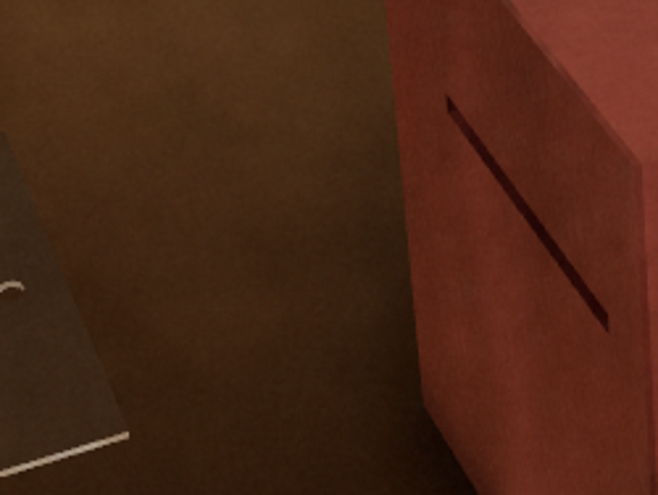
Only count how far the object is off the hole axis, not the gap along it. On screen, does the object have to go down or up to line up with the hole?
Down
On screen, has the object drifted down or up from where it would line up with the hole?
Up
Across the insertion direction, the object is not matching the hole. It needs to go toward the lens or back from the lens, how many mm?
Toward the lens, 40 mm.
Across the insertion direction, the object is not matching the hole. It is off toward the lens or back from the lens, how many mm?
Back from the lens, 40 mm.
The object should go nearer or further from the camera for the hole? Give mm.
Nearer, 40 mm.
